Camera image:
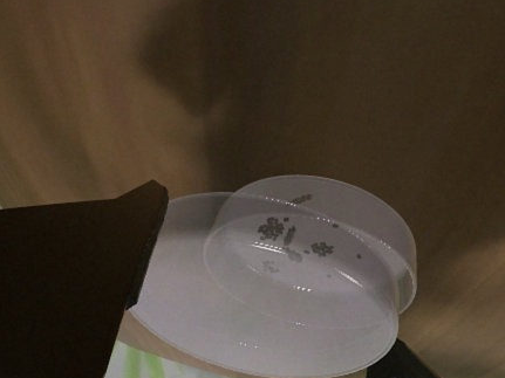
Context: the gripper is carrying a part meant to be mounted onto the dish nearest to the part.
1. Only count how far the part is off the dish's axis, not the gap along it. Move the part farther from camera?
Yes

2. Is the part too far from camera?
No

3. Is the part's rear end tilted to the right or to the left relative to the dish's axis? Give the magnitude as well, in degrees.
3 deg right

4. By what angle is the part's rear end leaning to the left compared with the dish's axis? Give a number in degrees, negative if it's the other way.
-3

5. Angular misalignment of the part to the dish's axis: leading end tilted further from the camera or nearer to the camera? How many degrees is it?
5 deg further
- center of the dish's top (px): (306, 284)
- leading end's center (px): (258, 294)
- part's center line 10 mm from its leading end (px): (251, 320)
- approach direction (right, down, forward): [0.20, -0.79, 0.58]
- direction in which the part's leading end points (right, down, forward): [0.14, -0.75, 0.65]
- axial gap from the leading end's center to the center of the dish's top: 19 mm
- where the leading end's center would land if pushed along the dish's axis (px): (271, 247)
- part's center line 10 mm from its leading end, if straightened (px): (250, 321)
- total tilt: 6 deg
